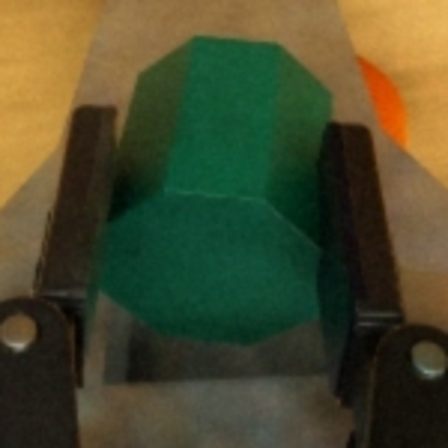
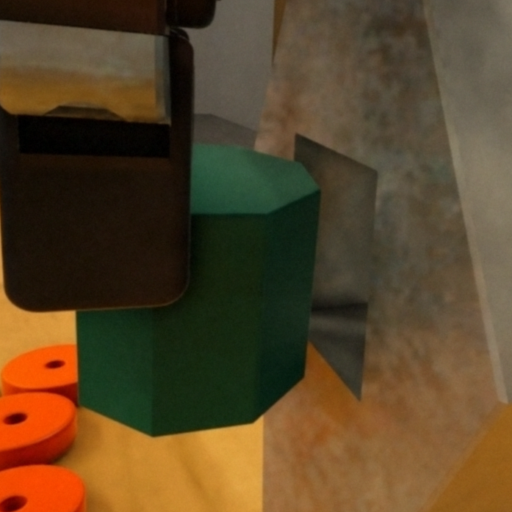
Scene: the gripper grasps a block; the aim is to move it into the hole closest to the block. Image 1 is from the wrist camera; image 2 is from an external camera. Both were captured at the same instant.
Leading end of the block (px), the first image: [217, 253]
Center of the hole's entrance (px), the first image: [218, 279]
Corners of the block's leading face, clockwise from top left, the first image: [183, 174], [272, 183], [258, 349], [153, 336]
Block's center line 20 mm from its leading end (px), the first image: [221, 181]
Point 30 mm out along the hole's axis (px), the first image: [203, 169]
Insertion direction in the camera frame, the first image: [0.09, 0.80, 0.59]
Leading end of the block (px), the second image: [303, 270]
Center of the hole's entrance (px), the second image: [324, 254]
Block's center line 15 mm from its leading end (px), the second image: [220, 274]
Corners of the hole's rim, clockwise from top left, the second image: [295, 132], [378, 171], [360, 403], [286, 313]
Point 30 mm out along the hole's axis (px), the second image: [155, 269]
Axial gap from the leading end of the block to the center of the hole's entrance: 4 mm
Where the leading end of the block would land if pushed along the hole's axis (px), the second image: [323, 268]
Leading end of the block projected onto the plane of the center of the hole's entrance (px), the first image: [219, 267]
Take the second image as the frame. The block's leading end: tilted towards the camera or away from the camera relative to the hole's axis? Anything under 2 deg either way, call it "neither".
Towards
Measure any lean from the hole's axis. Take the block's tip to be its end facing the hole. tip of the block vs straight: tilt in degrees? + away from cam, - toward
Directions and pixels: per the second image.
-6°
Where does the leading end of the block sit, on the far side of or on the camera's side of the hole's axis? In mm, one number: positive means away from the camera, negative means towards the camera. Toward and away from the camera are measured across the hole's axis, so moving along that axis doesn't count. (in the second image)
1
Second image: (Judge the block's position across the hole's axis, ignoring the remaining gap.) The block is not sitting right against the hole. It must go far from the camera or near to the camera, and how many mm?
Near to the camera, by 1 mm.
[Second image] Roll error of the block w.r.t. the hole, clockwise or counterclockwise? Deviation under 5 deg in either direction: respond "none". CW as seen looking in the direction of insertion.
Clockwise
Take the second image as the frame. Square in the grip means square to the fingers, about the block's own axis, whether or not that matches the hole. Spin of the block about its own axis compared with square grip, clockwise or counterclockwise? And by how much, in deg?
6 deg clockwise
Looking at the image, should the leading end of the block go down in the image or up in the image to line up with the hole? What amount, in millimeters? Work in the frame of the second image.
3 mm up
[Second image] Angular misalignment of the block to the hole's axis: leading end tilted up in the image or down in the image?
Down
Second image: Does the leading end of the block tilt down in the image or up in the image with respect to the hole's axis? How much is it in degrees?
2 deg down
